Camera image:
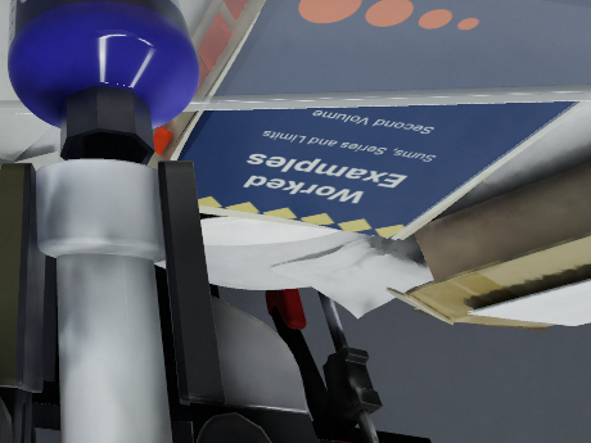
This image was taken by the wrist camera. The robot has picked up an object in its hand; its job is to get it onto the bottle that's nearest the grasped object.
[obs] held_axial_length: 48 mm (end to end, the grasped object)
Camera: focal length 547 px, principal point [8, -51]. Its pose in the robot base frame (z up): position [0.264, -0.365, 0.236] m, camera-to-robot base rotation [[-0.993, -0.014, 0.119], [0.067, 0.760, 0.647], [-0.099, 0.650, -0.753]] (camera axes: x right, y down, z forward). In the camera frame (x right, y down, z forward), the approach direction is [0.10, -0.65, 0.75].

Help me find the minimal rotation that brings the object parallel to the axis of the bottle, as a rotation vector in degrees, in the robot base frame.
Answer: [13, 1, 0]
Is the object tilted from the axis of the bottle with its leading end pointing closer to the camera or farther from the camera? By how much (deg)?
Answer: 13 degrees closer
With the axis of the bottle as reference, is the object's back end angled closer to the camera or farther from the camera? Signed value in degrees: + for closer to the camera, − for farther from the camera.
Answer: -13
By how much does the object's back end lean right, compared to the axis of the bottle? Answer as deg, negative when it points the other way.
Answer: 0
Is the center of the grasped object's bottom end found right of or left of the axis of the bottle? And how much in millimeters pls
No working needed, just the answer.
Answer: 1.8 mm left
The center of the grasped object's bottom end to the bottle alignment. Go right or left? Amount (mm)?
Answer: 1.8 mm right
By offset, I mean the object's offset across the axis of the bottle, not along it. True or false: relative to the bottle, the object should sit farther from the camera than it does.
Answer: True
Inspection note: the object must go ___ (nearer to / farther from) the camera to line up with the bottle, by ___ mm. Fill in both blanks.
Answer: Farther from, 7.9 mm
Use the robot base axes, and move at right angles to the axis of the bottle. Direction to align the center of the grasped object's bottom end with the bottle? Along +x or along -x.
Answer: -x
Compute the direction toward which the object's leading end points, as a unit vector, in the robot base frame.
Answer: [0.02, -0.23, -0.97]
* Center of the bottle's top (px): [106, 153]
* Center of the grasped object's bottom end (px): [98, 175]
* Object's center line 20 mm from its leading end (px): [102, 282]
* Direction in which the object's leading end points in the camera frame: [0.06, -0.81, 0.59]
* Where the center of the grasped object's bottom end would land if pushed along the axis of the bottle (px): [97, 135]
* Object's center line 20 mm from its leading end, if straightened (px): [101, 276]
